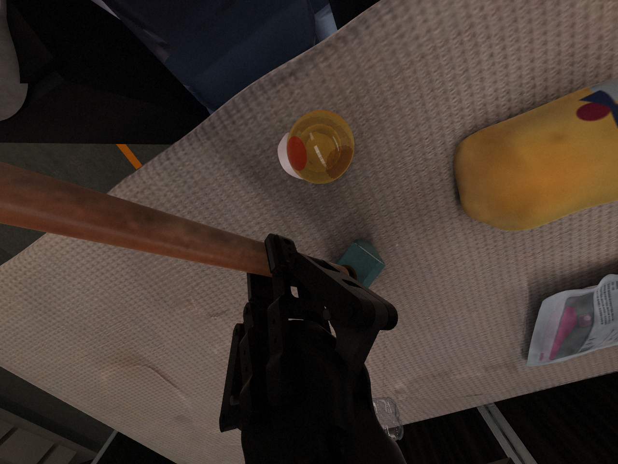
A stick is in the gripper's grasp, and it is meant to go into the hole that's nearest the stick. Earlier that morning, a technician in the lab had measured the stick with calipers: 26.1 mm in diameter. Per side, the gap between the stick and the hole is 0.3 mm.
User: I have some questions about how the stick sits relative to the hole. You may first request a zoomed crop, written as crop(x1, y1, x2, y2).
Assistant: crop(310, 220, 410, 320)
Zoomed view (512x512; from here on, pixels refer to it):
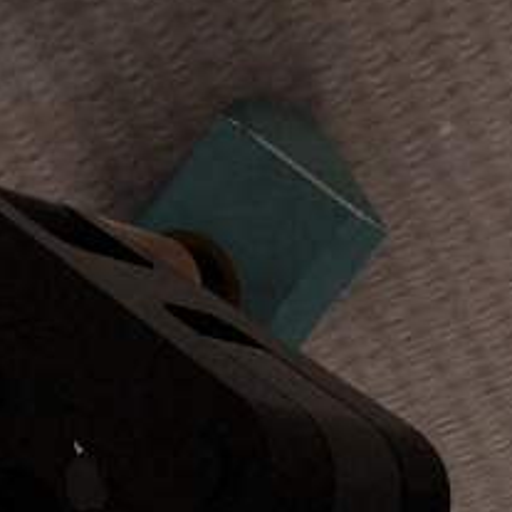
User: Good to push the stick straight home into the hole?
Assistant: No. Tilt the stick's tail end 11.6° closer to the camera, pivoting on its leading end. Shift the stick 3.5 mm farther from the camera. Then push it straight in.
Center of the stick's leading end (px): [155, 298]
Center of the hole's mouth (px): [174, 301]
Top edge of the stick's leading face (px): [169, 238]
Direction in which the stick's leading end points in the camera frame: [0.77, 0.30, 0.56]
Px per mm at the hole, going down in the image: 4.5
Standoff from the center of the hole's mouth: 13.6 mm
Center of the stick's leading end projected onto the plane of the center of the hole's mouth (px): [187, 307]
